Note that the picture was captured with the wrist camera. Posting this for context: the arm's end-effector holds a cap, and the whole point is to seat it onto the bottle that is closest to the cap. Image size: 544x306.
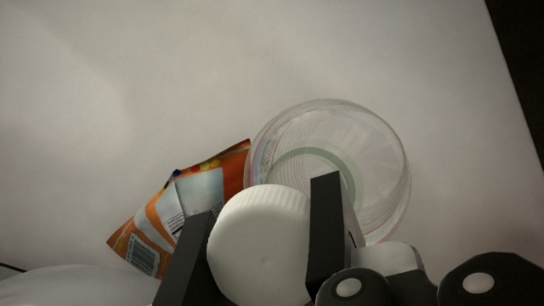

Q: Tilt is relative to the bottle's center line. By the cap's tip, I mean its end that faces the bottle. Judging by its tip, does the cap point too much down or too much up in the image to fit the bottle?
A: up
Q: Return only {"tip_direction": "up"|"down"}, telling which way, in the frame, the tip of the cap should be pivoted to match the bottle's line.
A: {"tip_direction": "down"}
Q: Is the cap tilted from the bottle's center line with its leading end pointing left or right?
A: left
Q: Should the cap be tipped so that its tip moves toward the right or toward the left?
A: Its tip should move toward the right.
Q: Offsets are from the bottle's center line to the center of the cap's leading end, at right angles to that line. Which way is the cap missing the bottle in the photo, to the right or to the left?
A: It's missing it to the left.
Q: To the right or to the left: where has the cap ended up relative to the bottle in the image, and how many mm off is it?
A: To the left, 2.5 mm
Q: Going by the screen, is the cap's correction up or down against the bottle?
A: The correction is up on the screen.
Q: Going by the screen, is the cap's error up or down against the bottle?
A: The error is down on the screen.
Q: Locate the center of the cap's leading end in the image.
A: (272, 239)
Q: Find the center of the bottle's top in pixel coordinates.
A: (308, 193)
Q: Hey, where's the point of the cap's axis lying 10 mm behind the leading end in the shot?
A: (266, 259)
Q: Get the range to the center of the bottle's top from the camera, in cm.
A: 16.0 cm
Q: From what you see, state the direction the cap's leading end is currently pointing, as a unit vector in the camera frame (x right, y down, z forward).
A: [0.13, -0.29, 0.95]
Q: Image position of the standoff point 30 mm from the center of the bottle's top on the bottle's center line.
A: (289, 206)
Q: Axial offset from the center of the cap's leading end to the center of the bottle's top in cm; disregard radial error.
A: Hard to tell when looking along the axis: roughly 3.50 to 5.20 cm. A side view would help.
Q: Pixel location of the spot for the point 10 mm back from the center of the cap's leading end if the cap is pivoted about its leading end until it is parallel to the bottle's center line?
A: (262, 247)
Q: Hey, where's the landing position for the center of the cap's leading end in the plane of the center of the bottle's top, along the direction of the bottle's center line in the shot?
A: (300, 214)
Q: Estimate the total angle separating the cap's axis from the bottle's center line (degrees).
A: 16
